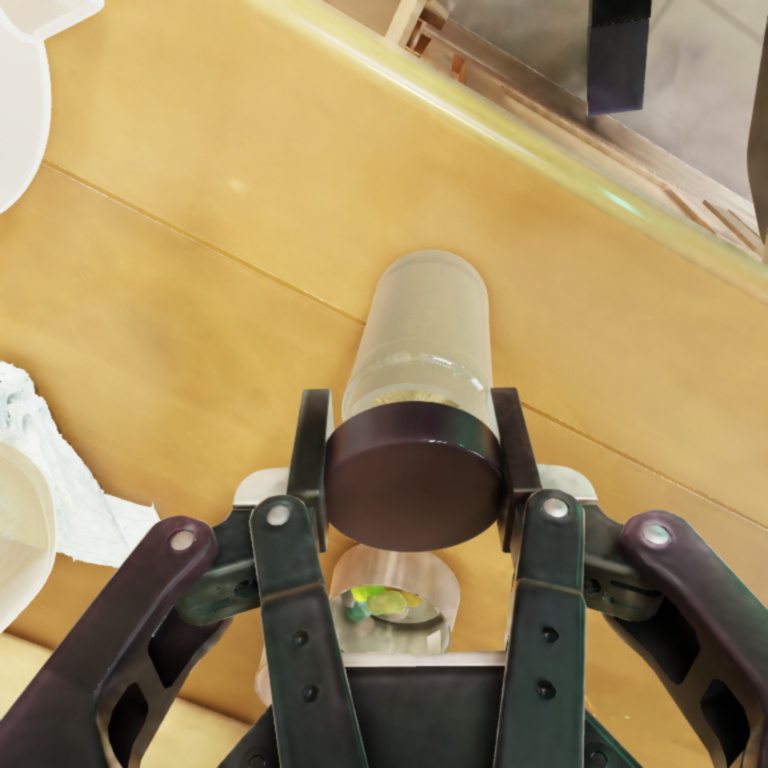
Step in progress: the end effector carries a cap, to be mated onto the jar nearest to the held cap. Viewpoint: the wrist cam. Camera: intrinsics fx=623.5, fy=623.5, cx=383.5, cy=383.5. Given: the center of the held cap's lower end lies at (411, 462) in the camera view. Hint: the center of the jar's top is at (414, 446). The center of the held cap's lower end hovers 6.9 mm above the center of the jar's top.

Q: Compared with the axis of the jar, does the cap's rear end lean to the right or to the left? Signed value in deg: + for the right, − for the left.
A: 7

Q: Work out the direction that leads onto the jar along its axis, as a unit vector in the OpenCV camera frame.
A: [0.11, -0.54, 0.83]

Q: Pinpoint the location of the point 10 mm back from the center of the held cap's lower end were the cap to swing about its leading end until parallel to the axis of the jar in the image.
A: (408, 490)

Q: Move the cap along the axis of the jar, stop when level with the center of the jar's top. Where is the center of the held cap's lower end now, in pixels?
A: (413, 445)

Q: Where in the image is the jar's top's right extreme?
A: (489, 455)

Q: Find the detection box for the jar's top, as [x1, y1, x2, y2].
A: [341, 383, 489, 501]

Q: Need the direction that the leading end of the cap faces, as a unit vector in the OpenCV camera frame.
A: [0.00, -0.69, 0.72]

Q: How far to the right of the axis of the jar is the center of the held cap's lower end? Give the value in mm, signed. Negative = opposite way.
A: -0.2

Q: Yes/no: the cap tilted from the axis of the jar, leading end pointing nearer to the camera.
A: Yes

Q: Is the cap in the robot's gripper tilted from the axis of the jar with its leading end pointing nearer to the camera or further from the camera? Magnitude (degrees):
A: Nearer, 10°

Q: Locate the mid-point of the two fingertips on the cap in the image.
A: (409, 411)
